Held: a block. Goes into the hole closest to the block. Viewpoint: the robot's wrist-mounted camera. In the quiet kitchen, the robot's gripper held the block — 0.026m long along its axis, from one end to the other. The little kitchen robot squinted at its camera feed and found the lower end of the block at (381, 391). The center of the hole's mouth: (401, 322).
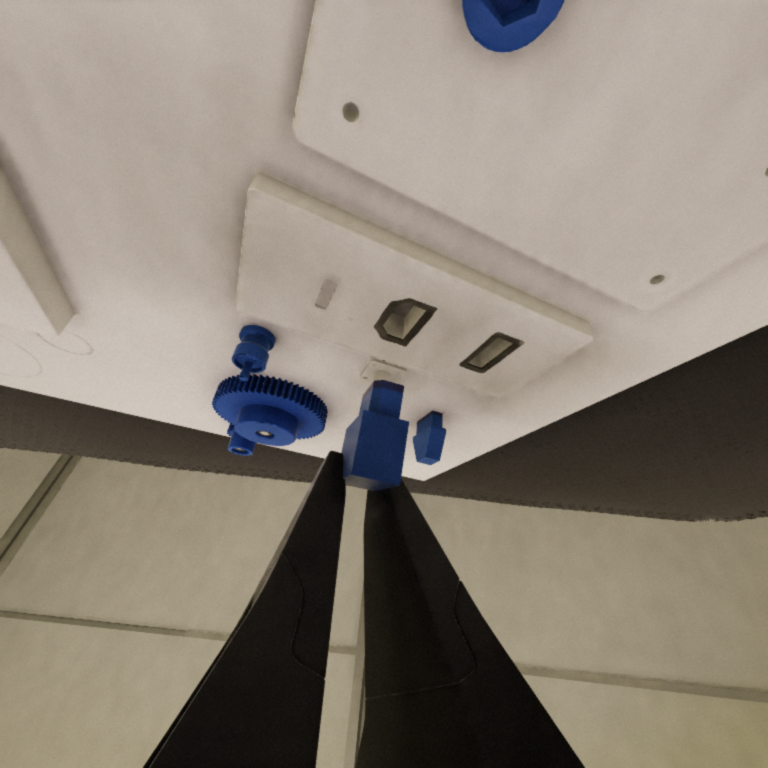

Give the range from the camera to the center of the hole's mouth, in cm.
12.5 cm

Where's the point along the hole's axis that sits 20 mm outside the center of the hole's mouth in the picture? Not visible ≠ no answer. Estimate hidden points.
(397, 370)

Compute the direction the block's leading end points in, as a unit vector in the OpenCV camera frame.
[0.17, -0.90, 0.40]

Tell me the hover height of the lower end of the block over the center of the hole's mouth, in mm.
32.1 mm

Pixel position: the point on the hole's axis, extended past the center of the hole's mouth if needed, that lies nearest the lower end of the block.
(394, 403)

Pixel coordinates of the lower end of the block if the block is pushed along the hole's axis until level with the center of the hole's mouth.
(390, 308)

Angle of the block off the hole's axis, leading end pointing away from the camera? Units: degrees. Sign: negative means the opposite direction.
-8

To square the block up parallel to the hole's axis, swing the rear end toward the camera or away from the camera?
toward

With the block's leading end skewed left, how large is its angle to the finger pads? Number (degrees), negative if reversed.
0

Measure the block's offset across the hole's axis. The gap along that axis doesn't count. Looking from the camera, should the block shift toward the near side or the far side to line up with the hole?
Far side

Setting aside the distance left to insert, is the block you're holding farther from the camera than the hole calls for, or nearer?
Nearer

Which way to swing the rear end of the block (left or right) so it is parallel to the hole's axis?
right

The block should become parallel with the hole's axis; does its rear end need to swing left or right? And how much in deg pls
right, 4 deg
